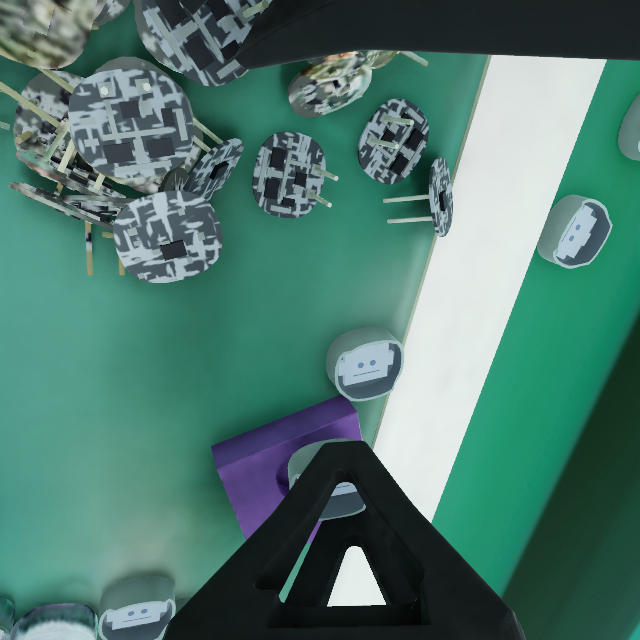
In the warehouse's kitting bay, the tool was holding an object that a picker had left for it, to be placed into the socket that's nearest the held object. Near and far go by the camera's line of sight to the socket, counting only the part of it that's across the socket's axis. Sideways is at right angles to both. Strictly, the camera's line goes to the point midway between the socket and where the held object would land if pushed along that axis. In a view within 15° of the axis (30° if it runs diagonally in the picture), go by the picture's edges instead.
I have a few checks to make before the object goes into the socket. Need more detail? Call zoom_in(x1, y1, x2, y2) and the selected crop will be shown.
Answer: zoom_in(180, 340, 390, 550)
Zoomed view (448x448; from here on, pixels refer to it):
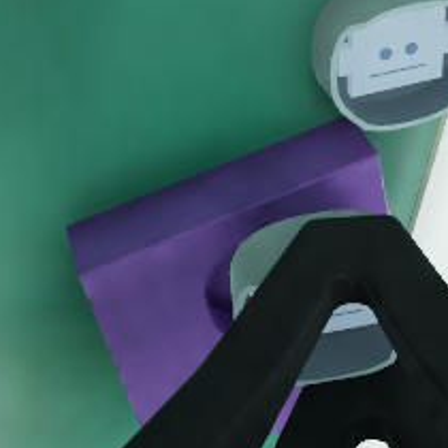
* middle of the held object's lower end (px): (318, 268)
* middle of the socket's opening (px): (285, 278)
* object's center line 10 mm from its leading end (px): (327, 316)
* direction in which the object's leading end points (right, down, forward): [-0.12, -0.47, 0.87]
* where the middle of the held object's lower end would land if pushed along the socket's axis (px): (287, 211)

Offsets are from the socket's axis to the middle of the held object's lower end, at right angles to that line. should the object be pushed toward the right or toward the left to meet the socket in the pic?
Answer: toward the left

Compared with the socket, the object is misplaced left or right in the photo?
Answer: Right

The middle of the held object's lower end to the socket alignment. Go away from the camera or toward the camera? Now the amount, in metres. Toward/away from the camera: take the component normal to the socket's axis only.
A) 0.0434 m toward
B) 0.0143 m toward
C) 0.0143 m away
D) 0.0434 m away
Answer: C

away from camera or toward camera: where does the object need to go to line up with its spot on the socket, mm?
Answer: away from camera, 14.3 mm

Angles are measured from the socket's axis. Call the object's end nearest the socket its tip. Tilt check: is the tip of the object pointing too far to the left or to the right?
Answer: right

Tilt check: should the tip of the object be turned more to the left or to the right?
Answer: left
